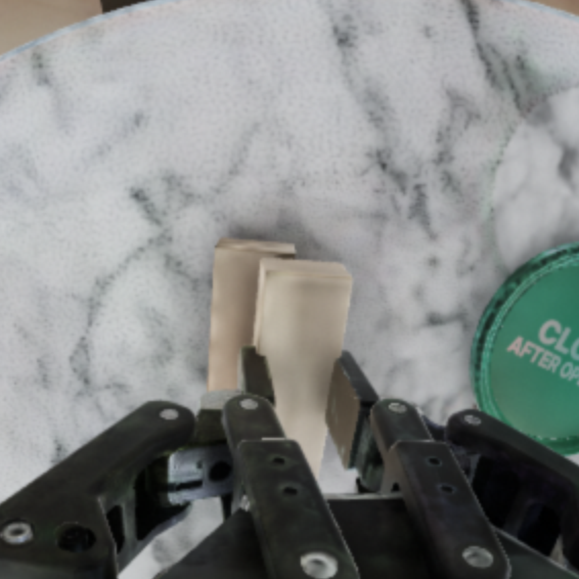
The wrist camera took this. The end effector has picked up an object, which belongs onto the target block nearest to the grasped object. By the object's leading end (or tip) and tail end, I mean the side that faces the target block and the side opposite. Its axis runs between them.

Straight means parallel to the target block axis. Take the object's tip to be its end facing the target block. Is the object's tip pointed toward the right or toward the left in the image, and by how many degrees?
Toward the left, 7°
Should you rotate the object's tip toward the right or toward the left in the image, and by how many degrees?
Toward the right, 7°
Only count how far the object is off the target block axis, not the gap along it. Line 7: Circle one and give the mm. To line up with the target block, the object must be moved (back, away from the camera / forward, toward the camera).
Forward, toward the camera, 1.3 mm
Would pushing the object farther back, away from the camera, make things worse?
Yes
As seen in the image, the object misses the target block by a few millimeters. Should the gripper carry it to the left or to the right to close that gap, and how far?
To the left, 13.9 mm
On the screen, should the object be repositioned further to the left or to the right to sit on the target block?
It should be repositioned further to the left.
